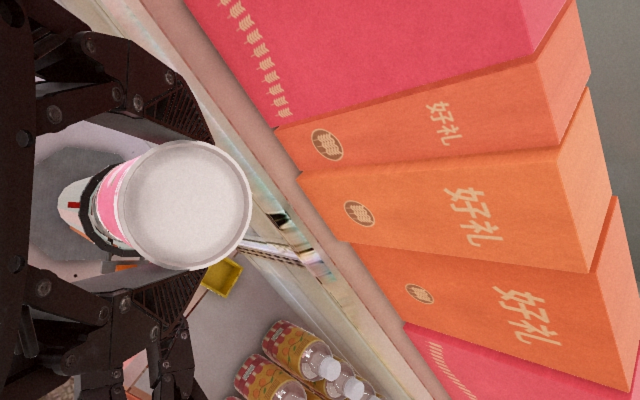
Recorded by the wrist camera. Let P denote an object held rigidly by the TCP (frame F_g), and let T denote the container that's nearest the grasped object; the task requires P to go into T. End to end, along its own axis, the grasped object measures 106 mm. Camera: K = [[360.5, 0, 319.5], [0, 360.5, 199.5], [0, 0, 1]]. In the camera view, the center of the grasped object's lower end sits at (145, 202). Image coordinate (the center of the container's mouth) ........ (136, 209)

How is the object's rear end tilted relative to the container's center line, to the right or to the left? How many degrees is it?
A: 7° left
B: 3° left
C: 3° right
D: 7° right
B

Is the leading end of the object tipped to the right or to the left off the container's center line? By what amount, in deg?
right, 3°

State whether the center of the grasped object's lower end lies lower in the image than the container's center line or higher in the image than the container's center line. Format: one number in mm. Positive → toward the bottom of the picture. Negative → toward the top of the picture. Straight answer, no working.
-6

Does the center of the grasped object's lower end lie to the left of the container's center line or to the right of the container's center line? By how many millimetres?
left, 4 mm

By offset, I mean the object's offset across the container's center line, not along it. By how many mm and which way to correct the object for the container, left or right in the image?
4 mm right

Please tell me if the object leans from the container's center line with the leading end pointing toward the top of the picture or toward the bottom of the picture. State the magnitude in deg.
0°

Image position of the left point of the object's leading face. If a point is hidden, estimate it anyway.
(95, 202)

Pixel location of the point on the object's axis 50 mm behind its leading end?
(163, 203)

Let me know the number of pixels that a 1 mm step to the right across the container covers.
1.4

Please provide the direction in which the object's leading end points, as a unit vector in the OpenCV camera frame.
[-0.60, -0.01, 0.80]

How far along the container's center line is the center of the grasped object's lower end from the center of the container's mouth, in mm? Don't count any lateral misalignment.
Can't tell exactly when looking along the axis: probably 16 to 50 mm. A look from the side would help.

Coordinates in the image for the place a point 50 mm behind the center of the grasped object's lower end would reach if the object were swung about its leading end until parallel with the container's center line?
(167, 202)

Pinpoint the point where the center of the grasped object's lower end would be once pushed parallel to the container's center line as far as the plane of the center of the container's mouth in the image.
(131, 201)

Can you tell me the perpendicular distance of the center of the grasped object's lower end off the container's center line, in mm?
7 mm

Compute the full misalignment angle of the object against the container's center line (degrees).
3°
